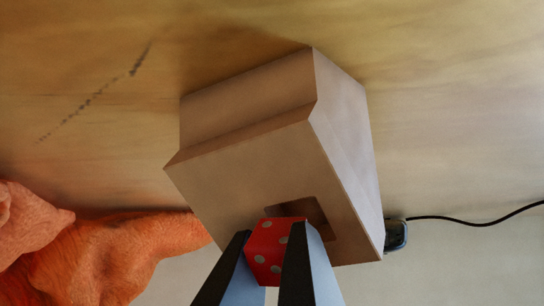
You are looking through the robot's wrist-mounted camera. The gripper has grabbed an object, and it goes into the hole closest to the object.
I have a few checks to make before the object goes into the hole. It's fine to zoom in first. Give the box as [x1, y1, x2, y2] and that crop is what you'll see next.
[210, 136, 380, 306]
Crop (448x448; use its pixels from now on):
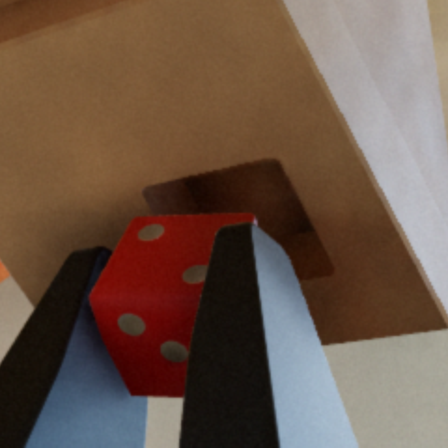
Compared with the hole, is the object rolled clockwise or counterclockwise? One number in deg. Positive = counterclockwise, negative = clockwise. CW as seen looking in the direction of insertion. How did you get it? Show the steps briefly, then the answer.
Across its leading end, its midline runs from (144, 263) to (269, 261)
Matched to the hole, that would run from (149, 274) to (264, 249)
So it's rolled about 13° clockwise
=> -13
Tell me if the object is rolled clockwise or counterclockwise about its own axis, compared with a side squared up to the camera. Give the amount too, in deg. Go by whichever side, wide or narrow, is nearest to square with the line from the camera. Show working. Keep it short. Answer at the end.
Across its leading end, its midline runs from (144, 263) to (269, 261)
Square to the camera, that would run from (144, 235) to (267, 290)
So it's rolled about 32° counterclockwise
=> counterclockwise, 32 degrees
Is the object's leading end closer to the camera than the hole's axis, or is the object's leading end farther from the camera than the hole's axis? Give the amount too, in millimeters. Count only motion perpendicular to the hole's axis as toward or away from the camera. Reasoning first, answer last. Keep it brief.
Leading end at (205, 262), hole at (237, 231)
Gap along the axis ≈ 2.4 mm
Pushed straight in, it lands at (211, 248)
Its miss has a component of 26.0 px farther from the camera
Scale that way ≈ 5.97 px/mm
Offset = 26.0 / 5.97 = 4.4 mm
=> farther, 4.4 mm
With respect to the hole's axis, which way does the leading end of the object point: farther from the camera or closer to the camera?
farther
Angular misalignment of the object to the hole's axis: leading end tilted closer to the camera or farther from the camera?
farther
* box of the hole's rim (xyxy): [134, 156, 342, 297]
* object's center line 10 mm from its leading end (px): (181, 320)
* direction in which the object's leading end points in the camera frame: [0.30, -0.47, 0.83]
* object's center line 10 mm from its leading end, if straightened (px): (179, 325)
